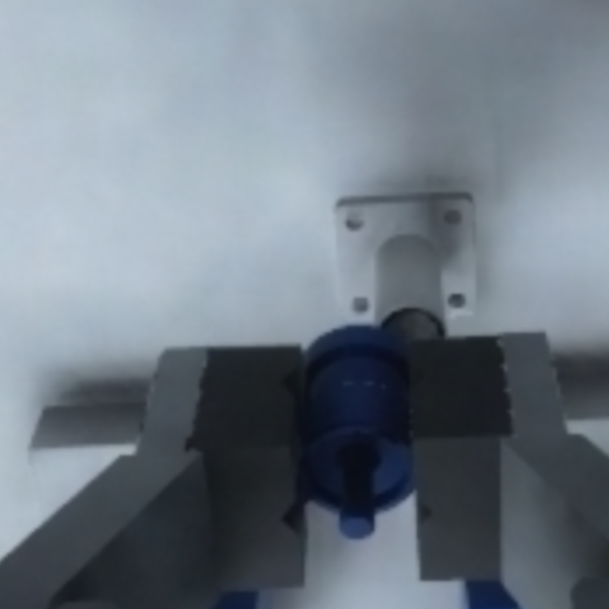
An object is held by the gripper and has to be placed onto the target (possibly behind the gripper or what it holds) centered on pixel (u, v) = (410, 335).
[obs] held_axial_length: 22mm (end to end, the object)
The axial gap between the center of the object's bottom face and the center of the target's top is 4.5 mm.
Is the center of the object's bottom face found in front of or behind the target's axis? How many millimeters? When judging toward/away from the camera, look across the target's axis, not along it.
Behind, 1.3 mm
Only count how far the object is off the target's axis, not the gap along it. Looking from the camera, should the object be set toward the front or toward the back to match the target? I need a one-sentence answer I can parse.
It should be set toward the front.
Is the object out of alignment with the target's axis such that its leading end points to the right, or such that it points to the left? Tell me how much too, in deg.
0 degrees
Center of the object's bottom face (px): (359, 372)
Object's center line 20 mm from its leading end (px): (357, 515)
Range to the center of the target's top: 14.0 cm
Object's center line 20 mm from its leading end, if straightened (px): (358, 510)
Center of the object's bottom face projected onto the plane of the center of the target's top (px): (359, 346)
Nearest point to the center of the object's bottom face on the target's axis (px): (412, 360)
